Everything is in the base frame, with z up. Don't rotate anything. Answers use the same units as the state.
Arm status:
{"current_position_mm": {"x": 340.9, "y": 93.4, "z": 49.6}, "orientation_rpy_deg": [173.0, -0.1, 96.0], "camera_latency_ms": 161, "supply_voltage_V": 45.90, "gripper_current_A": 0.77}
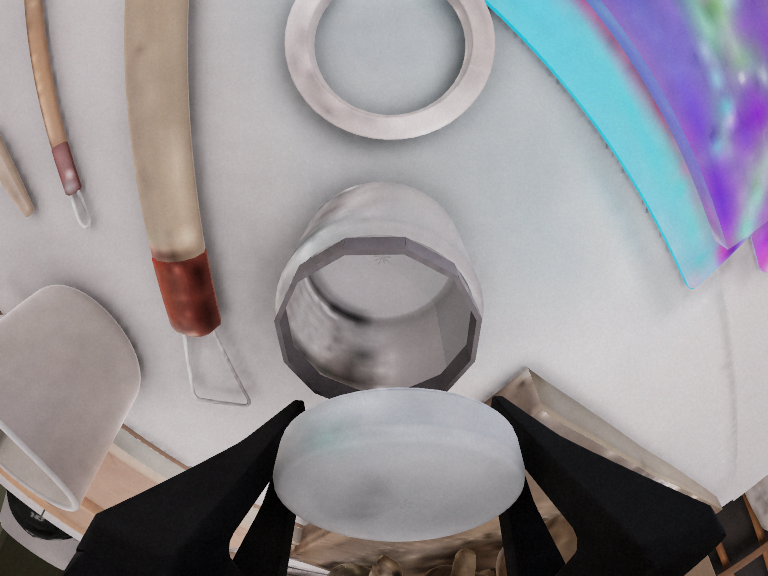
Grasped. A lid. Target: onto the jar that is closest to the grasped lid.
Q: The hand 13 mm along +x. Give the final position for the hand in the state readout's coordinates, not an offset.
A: {"x": 353.9, "y": 93.4, "z": 49.6}
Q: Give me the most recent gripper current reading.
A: 0.77 A
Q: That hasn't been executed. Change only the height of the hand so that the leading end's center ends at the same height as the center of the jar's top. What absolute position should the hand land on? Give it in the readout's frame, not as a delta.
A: {"x": 340.9, "y": 93.4, "z": 26.7}
